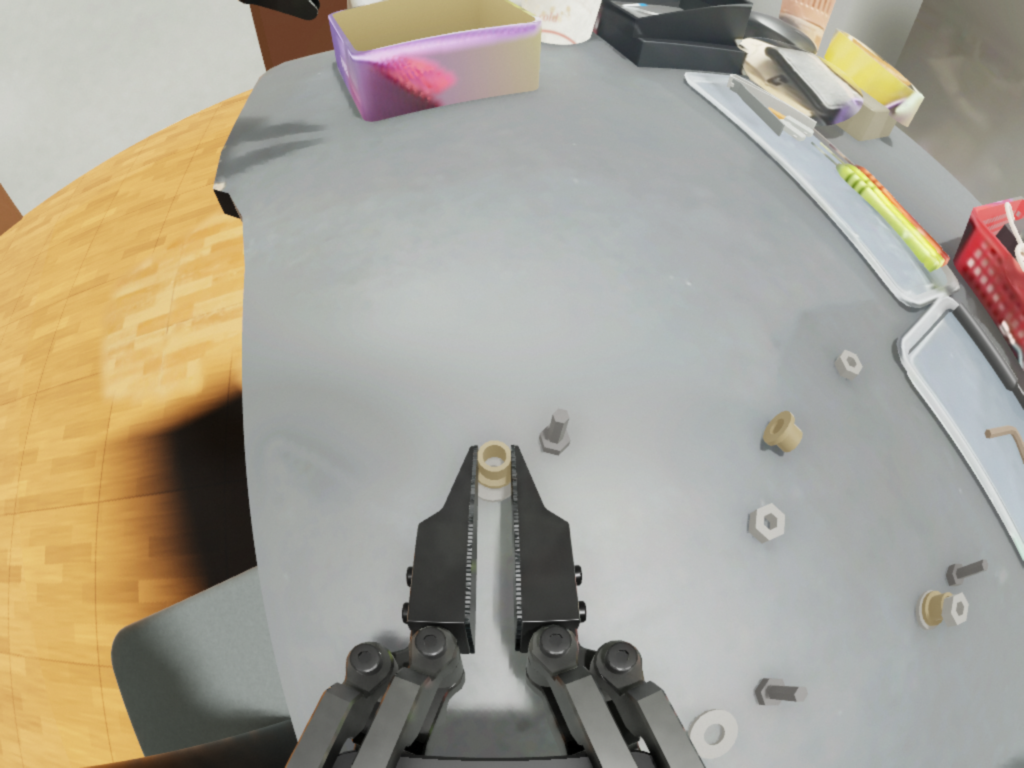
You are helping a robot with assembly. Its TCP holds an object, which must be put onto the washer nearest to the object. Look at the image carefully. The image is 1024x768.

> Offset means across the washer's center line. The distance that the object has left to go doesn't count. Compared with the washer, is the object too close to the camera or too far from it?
Too far
